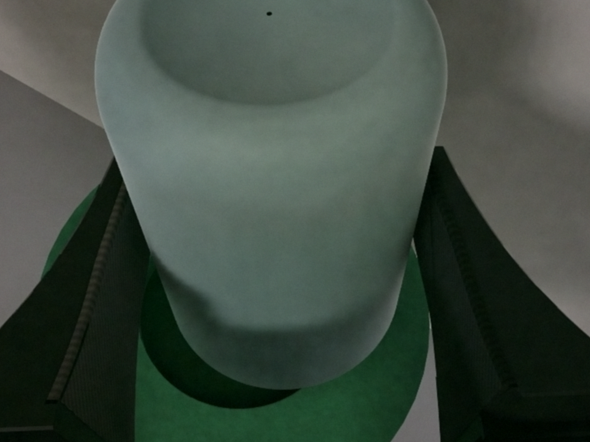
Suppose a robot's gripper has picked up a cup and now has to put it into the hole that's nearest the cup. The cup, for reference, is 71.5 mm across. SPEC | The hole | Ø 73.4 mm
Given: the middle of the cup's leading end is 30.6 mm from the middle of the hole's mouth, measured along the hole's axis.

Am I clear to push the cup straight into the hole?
Not yet. Swing the cup's rear end 11° to the right and 7° toward the viewer, pivoting on its leading end. Shift the cup 11.2 mm to the left and 3.3 mm toward the viewer. Then push it straight in.

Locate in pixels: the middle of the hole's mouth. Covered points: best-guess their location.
(241, 301)

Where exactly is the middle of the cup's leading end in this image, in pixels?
(284, 277)

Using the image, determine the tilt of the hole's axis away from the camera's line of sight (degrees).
15°

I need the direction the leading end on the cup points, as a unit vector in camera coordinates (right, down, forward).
[0.00, 0.55, 0.83]

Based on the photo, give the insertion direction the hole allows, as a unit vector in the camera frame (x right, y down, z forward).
[-0.15, 0.40, 0.90]

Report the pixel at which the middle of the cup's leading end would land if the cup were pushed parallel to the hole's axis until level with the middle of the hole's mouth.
(274, 302)
